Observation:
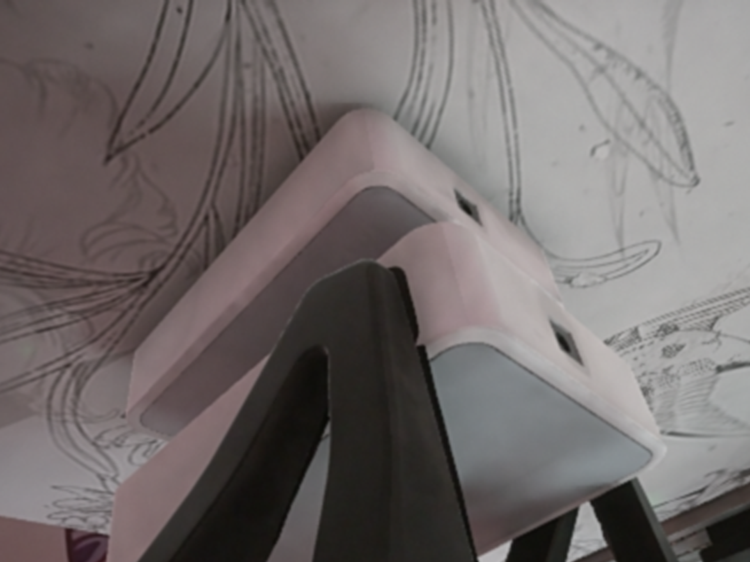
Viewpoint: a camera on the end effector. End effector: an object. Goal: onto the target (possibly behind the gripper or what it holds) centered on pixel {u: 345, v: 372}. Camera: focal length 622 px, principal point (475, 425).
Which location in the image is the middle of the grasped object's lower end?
(374, 431)
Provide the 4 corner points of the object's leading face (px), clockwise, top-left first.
(101, 495), (440, 198), (639, 370), (342, 546)
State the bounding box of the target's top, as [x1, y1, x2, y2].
[111, 152, 580, 489]
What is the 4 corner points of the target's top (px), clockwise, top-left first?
(374, 152), (580, 317), (330, 489), (111, 427)
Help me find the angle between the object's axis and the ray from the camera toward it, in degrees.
57°
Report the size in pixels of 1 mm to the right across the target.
4.1
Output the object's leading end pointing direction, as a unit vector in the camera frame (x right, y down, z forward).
[-0.21, -0.82, 0.53]
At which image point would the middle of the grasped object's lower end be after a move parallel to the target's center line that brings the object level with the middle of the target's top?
(363, 343)
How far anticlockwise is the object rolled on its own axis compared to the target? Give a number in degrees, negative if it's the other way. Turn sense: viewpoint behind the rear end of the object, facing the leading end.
-2
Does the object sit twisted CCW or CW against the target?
It sits twisted 2° CW.
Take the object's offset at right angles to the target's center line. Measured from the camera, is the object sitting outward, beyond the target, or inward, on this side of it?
Inward
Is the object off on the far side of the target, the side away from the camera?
No
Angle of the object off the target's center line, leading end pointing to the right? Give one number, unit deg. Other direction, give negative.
-1
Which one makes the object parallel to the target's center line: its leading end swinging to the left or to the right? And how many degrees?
Right, 1°
